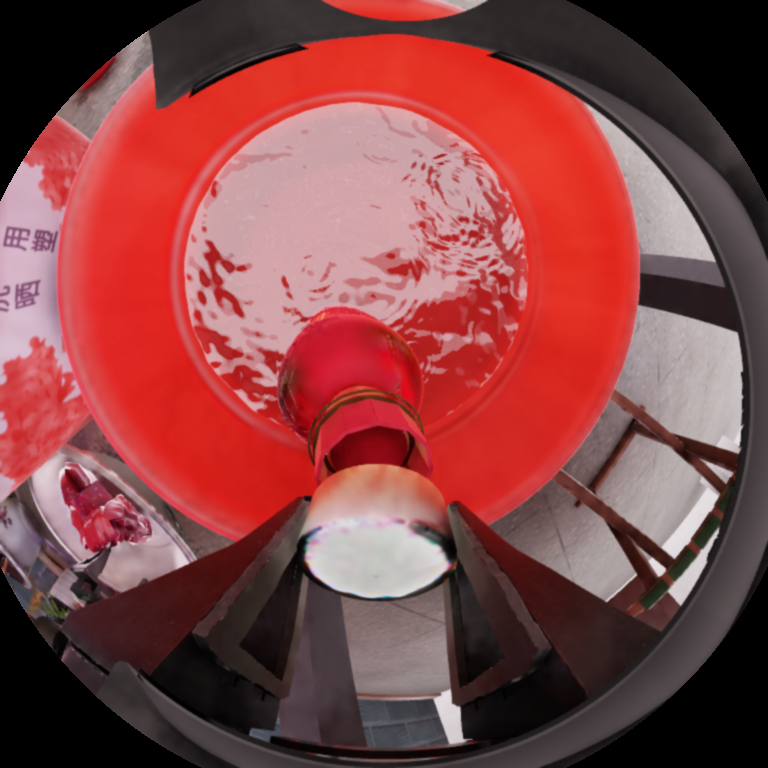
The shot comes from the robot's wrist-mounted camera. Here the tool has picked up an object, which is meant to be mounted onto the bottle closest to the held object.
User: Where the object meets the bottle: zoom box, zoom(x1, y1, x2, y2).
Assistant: zoom(240, 360, 490, 610)
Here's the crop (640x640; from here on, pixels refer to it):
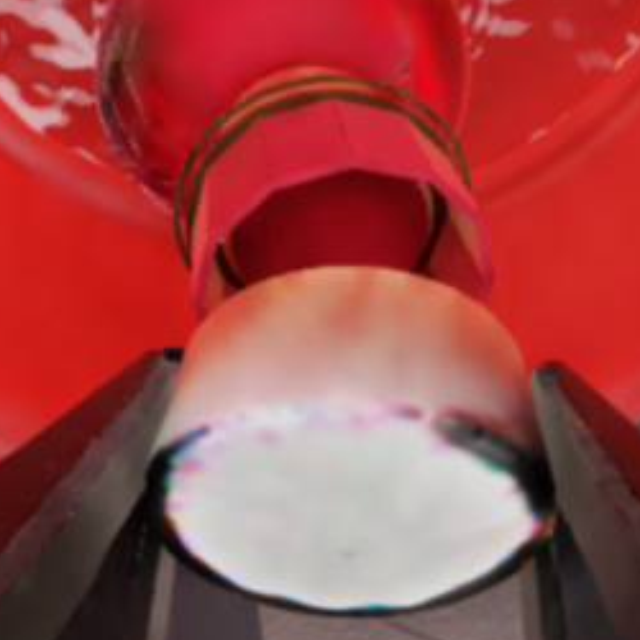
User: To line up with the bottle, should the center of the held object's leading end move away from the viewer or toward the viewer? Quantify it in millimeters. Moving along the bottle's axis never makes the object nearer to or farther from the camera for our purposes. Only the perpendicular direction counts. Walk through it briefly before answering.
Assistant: Leading end at [353, 396], bottle at [349, 295]
Gap along the axis ≈ 6.6 mm
Pushed straight on, it lands at [344, 363]
Its miss has a component of 65.4 px away from the viewer
Scale that way ≈ 5.46 px/mm
Offset = 65.4 / 5.46 = 12.0 mm
=> 12.0 mm toward
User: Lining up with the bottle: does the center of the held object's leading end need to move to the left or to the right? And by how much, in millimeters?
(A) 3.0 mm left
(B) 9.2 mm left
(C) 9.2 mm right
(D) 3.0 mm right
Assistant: D
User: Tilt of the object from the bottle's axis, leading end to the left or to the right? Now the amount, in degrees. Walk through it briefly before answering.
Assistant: Leading end at [353, 396]
20 mm back along its center line: [348, 519]
If it were straight, that would be at [385, 514]
The difference has a component of 37.8 px to the left
At about 8.85 px/mm, that's 37.8 / 8.85 = 4.3 mm
Its tail end leans asin(4.3 / 20) = 12° that way, so its leading end points to the right
=> 12° right
